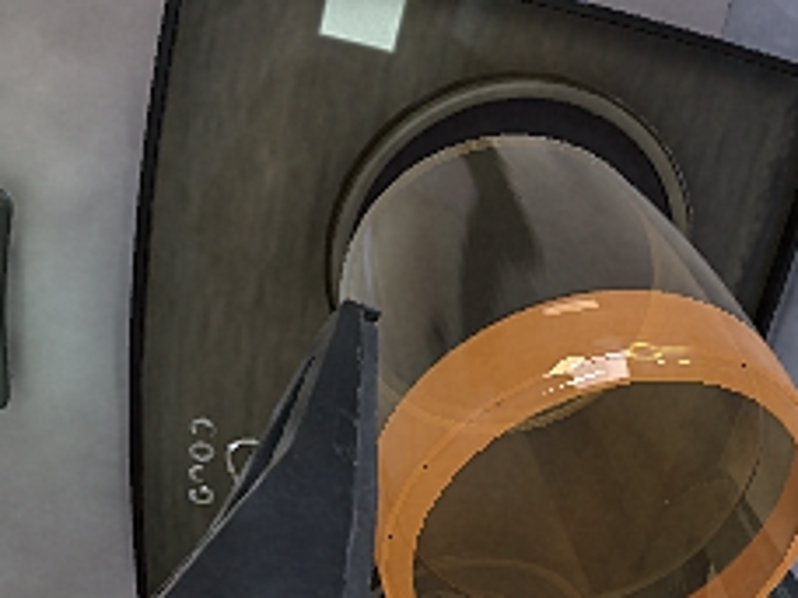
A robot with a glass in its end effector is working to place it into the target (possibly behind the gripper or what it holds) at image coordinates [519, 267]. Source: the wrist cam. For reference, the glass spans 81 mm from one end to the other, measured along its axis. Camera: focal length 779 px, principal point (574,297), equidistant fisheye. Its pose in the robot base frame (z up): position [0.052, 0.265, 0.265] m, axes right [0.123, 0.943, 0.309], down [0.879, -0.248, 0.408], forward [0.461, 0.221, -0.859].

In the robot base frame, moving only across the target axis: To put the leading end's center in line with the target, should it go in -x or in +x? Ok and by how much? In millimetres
+x, 3 mm
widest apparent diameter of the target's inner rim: 342 px
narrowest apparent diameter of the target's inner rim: 306 px
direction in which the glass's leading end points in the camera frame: [-0.26, -0.43, 0.86]
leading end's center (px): (506,295)

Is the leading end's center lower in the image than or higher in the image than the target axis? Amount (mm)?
higher, 2 mm
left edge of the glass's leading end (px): (341,314)

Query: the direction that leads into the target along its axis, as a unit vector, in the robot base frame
[0.00, 0.00, -1.00]
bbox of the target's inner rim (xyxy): [346, 97, 678, 414]

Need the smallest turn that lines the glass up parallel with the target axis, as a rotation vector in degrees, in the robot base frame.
[-3, -1, 0]

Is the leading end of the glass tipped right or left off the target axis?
right

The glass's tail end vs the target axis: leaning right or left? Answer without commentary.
left
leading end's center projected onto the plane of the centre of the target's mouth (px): (488,263)
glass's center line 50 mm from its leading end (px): (563,426)
